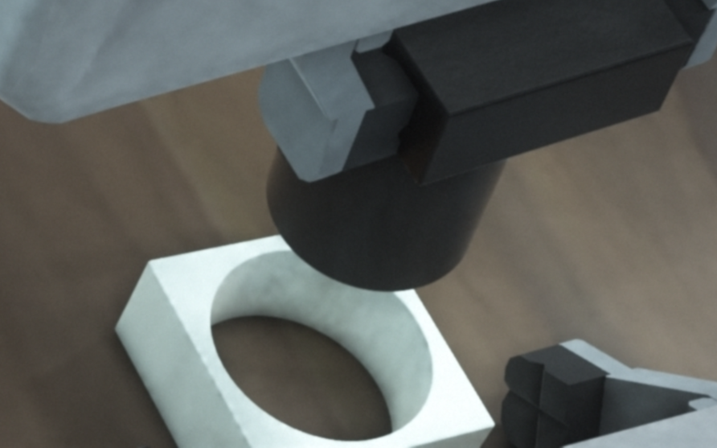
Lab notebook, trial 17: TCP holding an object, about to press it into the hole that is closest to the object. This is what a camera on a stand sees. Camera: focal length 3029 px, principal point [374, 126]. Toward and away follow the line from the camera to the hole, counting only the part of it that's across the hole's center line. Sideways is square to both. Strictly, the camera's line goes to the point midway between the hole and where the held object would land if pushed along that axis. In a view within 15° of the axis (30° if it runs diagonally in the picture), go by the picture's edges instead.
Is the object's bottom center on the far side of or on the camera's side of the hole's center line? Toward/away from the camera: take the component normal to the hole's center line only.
Far side
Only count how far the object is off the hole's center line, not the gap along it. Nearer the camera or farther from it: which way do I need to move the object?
Nearer the camera.
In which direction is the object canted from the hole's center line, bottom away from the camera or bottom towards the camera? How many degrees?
7 deg away
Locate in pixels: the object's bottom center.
[370, 205]
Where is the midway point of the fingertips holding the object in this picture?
[482, 93]
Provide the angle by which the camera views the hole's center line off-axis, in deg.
44
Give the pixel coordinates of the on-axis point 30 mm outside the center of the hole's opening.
[385, 235]
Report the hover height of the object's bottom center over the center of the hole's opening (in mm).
31
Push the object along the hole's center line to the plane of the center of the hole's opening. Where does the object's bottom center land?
[307, 315]
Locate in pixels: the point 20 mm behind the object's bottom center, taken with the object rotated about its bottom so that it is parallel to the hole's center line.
[414, 128]
